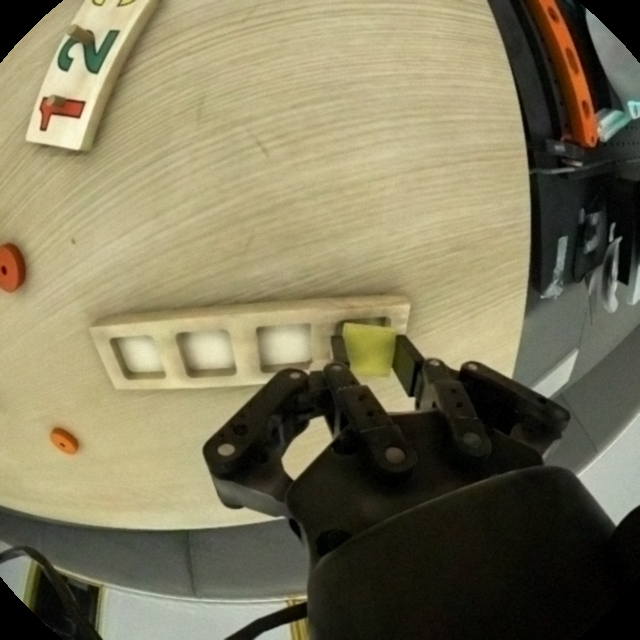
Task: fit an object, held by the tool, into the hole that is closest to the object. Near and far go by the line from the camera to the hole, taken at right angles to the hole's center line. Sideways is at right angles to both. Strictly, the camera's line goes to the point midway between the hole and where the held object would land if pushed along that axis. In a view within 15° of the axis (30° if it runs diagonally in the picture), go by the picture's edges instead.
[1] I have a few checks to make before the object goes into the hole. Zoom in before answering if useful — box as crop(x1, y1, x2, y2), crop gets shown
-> crop(300, 280, 410, 390)
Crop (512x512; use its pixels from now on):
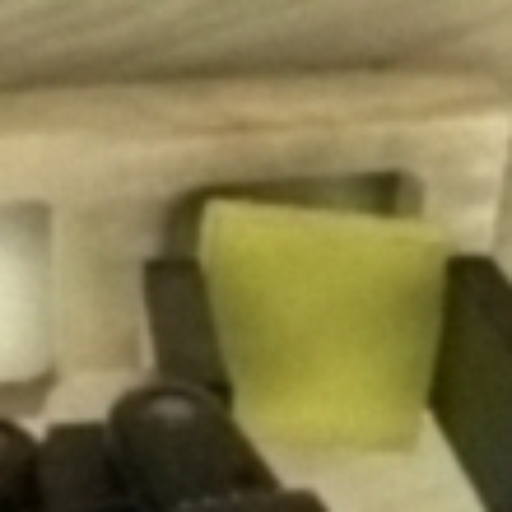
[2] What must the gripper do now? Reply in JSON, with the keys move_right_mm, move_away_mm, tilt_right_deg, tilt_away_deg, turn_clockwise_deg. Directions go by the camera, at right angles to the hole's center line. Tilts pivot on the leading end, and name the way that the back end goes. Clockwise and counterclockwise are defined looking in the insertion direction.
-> {"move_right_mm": 0.5, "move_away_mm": 2.3, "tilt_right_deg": -2, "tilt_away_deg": 17, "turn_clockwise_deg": -8}
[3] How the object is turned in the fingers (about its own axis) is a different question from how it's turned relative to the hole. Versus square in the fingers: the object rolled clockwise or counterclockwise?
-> clockwise
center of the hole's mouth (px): (296, 290)
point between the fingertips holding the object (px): (311, 321)
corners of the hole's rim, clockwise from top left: (177, 187), (429, 167), (396, 378), (167, 405)
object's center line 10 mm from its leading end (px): (320, 340)
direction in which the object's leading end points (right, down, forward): [-0.05, -0.22, 0.97]
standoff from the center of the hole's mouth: 0.009 m
